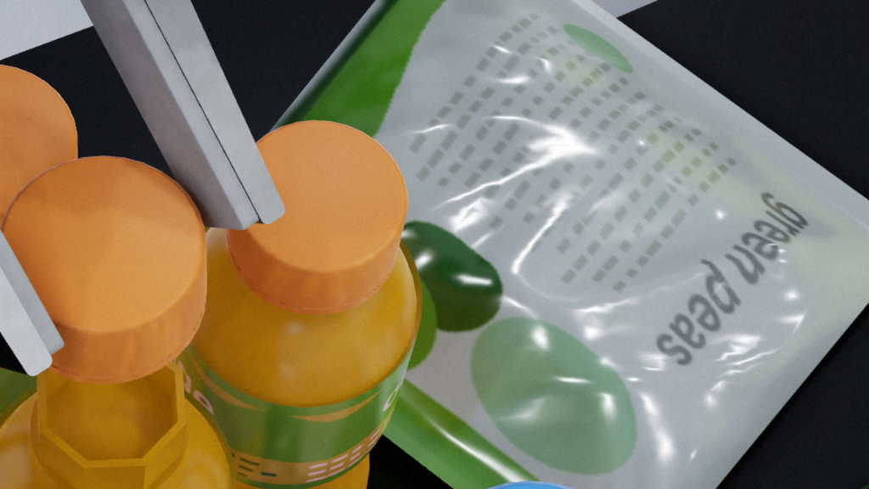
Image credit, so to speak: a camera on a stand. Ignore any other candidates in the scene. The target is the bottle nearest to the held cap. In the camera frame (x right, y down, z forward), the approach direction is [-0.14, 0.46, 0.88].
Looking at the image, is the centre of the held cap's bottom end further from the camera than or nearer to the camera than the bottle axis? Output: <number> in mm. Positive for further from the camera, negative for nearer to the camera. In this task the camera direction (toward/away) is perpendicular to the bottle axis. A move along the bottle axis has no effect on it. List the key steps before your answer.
Lower end at [104, 294], bottle at [111, 399]
Gap along the axis ≈ 35.9 mm
Pushed straight on, it lands at [100, 386]
Its miss has a component of 13.0 px further from the camera
Scale that way ≈ 5.31 px/mm
Offset = 13.0 / 5.31 = 2.4 mm
=> 2.4
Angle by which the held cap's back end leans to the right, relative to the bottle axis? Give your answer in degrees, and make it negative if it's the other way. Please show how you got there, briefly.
Lower end at [104, 294]
10 mm back along its center line: [103, 264]
If it were straight, that would be at [106, 266]
The difference has a component of 3.0 px to the left
At about 6.44 px/mm, that's 3.0 / 6.44 = 0.5 mm
Its back end leans asin(0.5 / 10) = 3° that way, so its lower end points to the right
=> -3
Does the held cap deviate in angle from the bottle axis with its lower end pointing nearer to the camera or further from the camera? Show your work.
If it were straight, the held cap would be seen about 26° from end-on
It's seen about 28° from end-on
Its back end leans 28 - 26 = 2° further from the camera, so its lower end points nearer to the camera
=> Nearer
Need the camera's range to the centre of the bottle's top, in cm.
43.1 cm
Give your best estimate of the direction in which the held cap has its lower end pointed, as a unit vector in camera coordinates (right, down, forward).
[-0.09, 0.49, 0.87]
